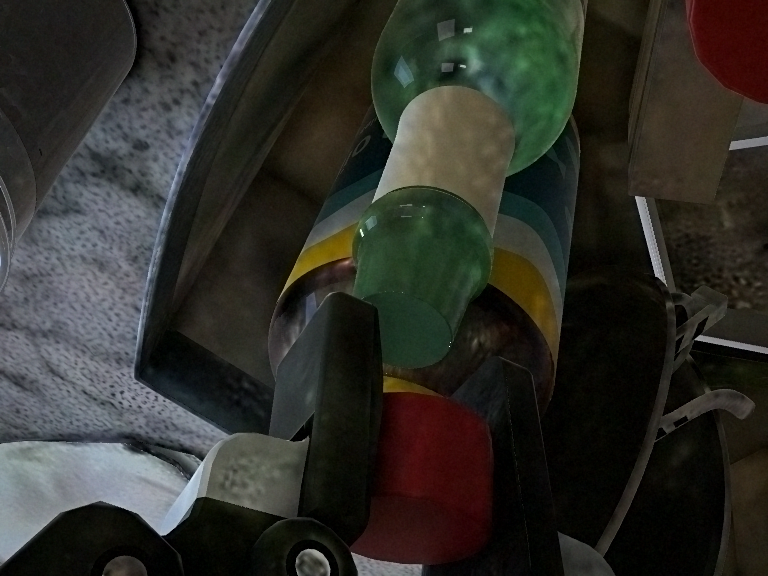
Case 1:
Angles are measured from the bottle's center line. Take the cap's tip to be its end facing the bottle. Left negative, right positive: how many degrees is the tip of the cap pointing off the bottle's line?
-7.9°

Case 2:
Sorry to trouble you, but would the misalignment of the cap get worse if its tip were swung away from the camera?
No

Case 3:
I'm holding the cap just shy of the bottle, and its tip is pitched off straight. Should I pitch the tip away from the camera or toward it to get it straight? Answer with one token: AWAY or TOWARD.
AWAY

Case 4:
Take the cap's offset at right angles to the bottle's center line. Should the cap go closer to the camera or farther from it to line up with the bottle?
Farther

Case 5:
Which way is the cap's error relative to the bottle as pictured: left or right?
Right
